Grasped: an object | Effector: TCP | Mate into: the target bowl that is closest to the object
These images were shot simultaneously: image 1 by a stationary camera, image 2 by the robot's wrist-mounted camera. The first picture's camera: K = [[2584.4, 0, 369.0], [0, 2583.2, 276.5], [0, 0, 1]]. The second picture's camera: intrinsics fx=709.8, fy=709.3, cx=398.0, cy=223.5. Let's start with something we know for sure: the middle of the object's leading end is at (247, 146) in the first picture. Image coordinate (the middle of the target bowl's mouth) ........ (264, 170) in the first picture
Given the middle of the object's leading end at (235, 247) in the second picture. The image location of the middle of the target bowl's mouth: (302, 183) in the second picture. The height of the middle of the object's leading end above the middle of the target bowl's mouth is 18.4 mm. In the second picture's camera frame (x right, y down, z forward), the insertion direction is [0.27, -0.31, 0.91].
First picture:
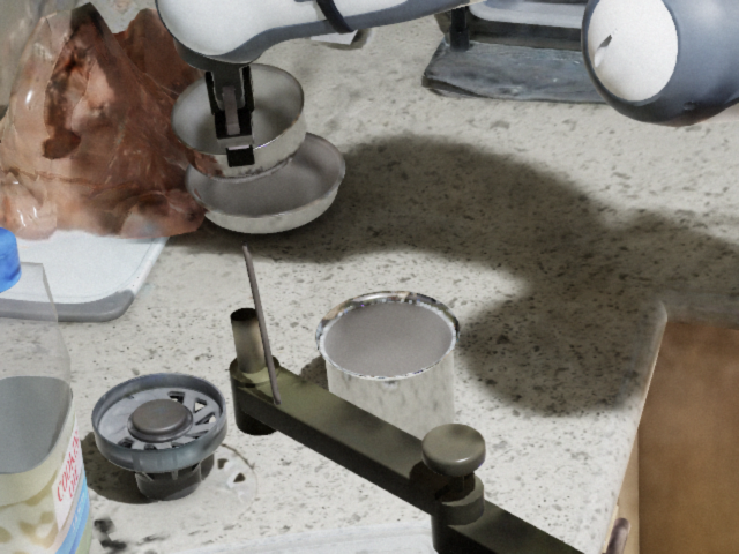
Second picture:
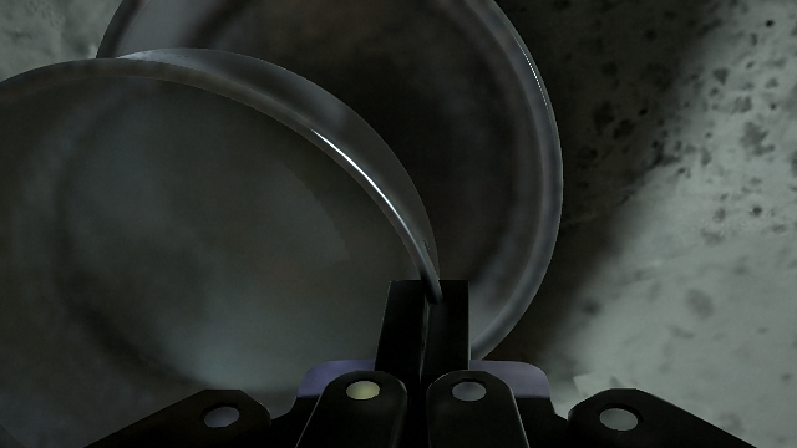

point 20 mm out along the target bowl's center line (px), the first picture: (262, 150)
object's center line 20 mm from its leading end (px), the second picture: (206, 288)
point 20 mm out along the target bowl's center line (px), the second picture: (269, 205)
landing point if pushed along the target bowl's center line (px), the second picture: (267, 224)
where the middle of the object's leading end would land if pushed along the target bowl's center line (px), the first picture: (249, 164)

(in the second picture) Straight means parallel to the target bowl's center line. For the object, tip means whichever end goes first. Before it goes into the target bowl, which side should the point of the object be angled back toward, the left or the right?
It should be angled back toward the right.

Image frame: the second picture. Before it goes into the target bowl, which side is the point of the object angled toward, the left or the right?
It's angled toward the left.

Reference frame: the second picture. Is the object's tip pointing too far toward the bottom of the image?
No

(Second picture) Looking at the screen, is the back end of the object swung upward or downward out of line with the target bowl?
downward

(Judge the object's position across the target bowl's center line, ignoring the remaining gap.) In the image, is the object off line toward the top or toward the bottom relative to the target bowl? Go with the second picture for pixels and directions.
Toward the bottom

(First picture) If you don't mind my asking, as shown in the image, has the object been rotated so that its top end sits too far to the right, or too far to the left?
Its top end sits 7.0° too far to the left.

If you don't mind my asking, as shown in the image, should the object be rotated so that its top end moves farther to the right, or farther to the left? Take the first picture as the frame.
Its top end should move 7.0° farther to the right.
